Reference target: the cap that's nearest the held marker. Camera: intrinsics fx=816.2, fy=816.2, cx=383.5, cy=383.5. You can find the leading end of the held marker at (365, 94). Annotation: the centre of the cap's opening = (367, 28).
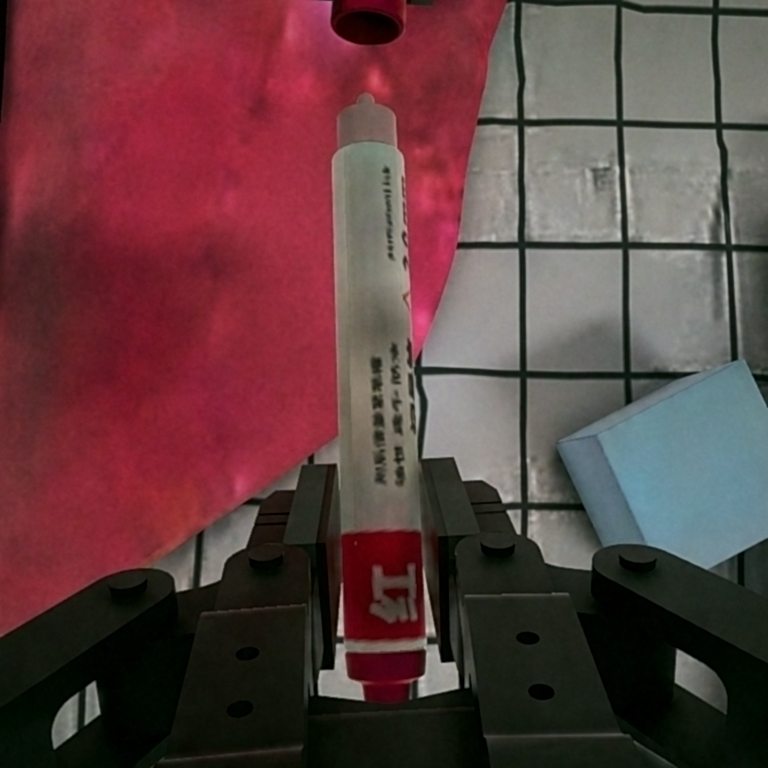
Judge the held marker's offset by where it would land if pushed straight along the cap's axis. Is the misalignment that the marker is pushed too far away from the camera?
No
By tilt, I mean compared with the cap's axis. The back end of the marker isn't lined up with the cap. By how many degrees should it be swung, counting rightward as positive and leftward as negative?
-5°
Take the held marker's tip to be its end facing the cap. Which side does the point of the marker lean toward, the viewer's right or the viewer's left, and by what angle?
The viewer's left, 5°
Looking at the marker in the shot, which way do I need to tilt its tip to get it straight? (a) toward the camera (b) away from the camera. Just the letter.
a
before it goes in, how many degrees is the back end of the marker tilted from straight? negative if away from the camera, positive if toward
+8°
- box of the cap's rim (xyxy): [336, 11, 399, 44]
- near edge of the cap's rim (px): (368, 11)
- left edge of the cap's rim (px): (335, 26)
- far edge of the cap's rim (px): (366, 44)
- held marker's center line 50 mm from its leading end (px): (373, 316)
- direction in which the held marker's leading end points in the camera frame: [-0.04, -0.97, 0.23]
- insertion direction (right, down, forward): [0.05, -0.99, 0.09]
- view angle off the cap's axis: 61°
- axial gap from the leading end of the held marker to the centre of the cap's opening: 16 mm
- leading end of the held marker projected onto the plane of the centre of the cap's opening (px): (369, 22)
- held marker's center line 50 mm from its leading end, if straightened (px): (352, 324)
